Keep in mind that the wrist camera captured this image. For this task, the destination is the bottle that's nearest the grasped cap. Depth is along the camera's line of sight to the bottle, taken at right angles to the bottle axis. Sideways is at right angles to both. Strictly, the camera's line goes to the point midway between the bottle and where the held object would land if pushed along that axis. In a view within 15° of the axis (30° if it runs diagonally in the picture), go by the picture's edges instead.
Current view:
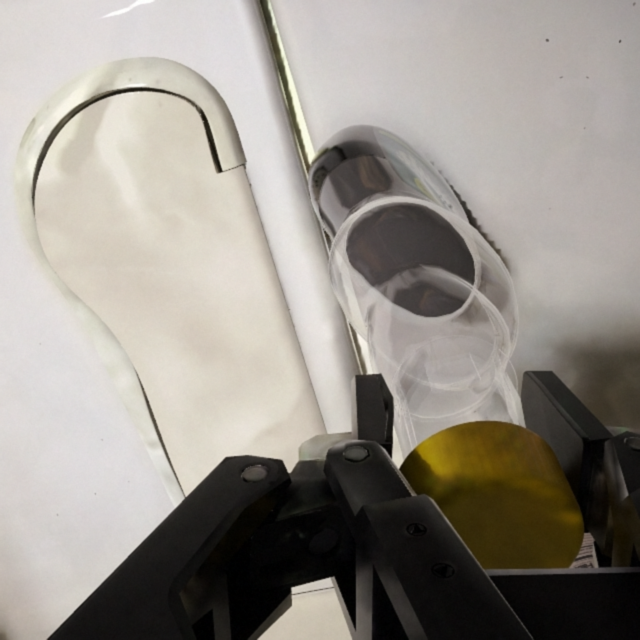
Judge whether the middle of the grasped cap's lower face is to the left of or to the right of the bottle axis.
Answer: Left
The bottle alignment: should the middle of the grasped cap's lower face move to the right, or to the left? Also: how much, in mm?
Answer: Right, 1.8 mm
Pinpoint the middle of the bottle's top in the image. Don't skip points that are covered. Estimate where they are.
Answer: (466, 432)
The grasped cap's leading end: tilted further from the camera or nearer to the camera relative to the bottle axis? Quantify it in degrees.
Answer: Nearer, 5°
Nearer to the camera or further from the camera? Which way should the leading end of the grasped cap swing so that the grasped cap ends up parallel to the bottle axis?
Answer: Further
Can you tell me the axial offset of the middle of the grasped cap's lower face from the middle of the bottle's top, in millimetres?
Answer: 19.5 mm
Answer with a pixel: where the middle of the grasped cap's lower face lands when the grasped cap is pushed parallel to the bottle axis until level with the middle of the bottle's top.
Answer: (459, 433)
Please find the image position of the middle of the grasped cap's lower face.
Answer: (476, 485)
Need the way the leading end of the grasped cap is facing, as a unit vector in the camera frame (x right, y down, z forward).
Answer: [-0.01, -0.48, 0.87]
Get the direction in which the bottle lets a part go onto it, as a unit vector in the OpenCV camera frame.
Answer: [0.01, -0.40, 0.92]
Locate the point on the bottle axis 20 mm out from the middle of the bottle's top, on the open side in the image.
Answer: (485, 485)
